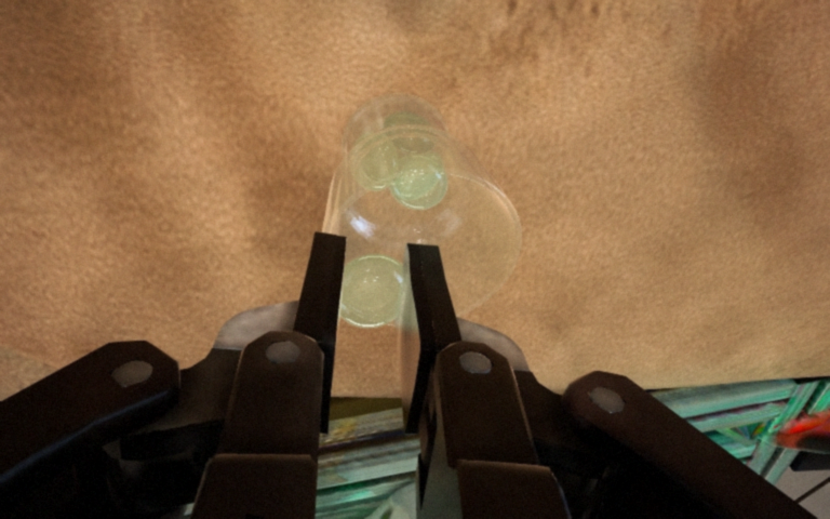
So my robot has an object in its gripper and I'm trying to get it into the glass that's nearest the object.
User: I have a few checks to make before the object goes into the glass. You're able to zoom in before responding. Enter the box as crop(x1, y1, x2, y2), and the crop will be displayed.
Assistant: crop(90, 0, 600, 510)
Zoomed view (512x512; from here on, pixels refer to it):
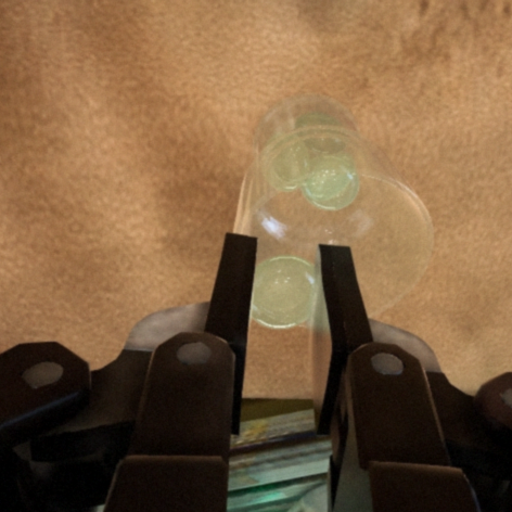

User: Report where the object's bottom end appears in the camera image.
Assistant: (282,284)

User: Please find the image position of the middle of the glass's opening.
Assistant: (333,258)

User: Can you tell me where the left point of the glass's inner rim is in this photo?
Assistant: (238,275)

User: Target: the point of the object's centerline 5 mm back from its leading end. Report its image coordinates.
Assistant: (283,296)

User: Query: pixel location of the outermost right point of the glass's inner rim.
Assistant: (428,241)

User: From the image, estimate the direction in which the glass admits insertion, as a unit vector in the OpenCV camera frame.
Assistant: [-0.14, -0.65, 0.75]

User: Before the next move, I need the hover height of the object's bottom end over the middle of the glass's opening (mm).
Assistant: 11.4

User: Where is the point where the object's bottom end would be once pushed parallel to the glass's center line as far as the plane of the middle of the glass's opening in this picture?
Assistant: (278,252)

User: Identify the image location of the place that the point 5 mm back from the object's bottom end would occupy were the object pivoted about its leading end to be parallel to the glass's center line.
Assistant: (284,299)

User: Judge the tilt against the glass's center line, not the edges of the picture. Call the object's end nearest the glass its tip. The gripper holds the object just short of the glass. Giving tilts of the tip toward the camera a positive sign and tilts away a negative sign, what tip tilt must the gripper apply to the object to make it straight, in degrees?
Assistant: +10.8°

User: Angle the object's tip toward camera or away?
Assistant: toward

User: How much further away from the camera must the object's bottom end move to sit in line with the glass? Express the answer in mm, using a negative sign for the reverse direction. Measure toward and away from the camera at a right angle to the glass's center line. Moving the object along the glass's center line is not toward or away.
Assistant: 4.9

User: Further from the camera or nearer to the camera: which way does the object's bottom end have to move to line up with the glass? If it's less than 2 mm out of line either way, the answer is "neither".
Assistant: further
